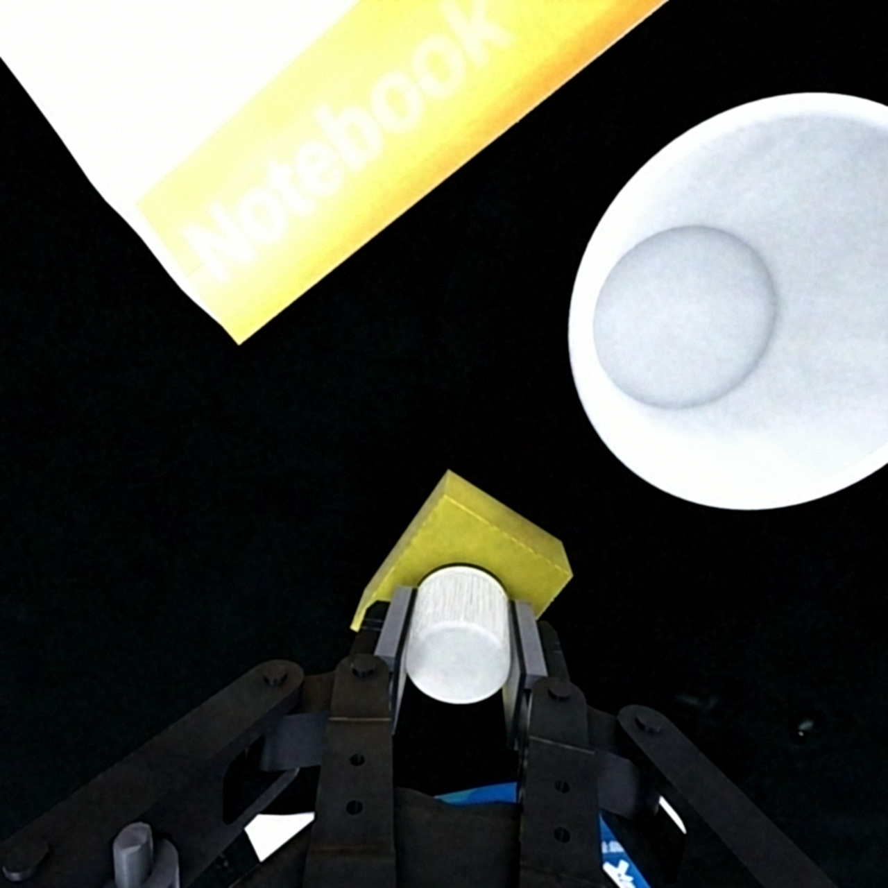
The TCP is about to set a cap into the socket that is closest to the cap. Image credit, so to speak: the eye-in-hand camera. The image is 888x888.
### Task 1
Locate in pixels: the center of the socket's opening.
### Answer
(461, 606)
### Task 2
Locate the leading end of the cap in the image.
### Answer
(461, 605)
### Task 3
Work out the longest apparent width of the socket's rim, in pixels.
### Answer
98 px
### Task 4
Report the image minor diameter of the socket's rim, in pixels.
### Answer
85 px
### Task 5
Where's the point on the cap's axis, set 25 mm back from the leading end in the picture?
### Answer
(457, 665)
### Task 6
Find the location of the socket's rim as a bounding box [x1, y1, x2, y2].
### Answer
[412, 562, 510, 648]
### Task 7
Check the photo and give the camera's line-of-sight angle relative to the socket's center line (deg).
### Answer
32°
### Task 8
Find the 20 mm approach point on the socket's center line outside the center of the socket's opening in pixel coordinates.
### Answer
(459, 646)
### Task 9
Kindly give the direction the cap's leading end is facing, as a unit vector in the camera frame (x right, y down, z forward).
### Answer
[0.07, -0.37, 0.92]
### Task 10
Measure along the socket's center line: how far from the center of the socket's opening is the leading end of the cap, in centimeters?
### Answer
0.25 cm
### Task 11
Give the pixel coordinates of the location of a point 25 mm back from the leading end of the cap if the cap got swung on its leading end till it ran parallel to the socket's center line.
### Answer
(458, 657)
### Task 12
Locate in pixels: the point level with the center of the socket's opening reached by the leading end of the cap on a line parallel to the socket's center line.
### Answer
(461, 600)
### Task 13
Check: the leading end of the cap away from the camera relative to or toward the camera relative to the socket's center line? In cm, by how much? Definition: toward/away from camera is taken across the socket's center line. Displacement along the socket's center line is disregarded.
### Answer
Toward, 0.21 cm
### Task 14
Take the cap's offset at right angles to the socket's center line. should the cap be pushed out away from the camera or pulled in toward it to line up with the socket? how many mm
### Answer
pushed out away from the camera, 2.1 mm
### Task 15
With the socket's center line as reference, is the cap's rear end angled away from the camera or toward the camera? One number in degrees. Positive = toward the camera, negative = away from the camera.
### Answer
-6
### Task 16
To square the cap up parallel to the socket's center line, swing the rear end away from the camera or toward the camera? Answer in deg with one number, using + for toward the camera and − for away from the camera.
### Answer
6
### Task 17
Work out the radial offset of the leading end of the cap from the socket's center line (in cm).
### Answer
0.21 cm
